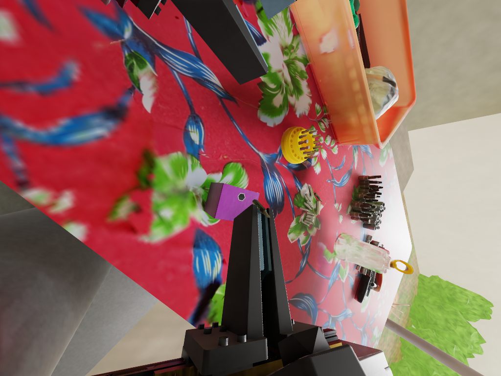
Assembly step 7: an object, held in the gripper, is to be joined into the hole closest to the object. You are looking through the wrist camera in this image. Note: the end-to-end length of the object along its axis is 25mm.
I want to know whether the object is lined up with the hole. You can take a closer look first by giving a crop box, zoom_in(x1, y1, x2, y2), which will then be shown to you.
zoom_in(190, 150, 290, 250)
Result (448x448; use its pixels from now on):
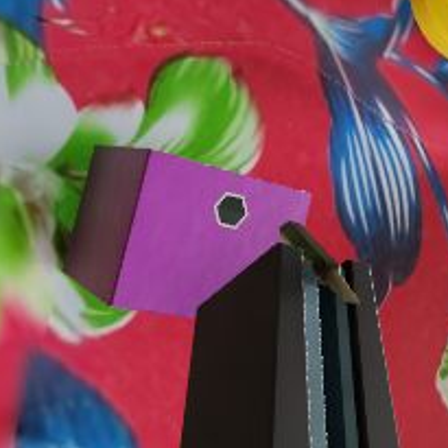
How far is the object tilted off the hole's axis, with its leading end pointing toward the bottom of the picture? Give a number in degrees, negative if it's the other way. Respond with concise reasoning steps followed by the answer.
Leading end at (290, 230)
20 mm back along its center line: (338, 284)
If it were straight, that would be at (361, 247)
The difference has a component of 41.4 px toward the bottom of the picture
At about 6.74 px/mm, that's 41.4 / 6.74 = 6.1 mm
Its rear end leans asin(6.1 / 20) = 18° that way, so its leading end points toward the top of the picture
Answer: -18
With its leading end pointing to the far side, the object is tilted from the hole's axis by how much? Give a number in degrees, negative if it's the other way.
6
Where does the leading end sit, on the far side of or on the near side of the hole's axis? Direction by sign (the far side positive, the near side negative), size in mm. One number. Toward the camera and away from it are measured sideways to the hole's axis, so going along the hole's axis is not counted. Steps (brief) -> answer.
Leading end at (290, 230), hole at (231, 210)
Gap along the axis ≈ 31.5 mm
Pushed straight in, it lands at (211, 211)
Its miss has a component of 18.6 px to the near side
Scale that way ≈ 4.1 px/mm
Offset = 18.6 / 4.1 = 4.5 mm
Answer: -4.5
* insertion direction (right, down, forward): [-0.51, -0.05, 0.86]
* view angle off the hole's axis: 28 deg
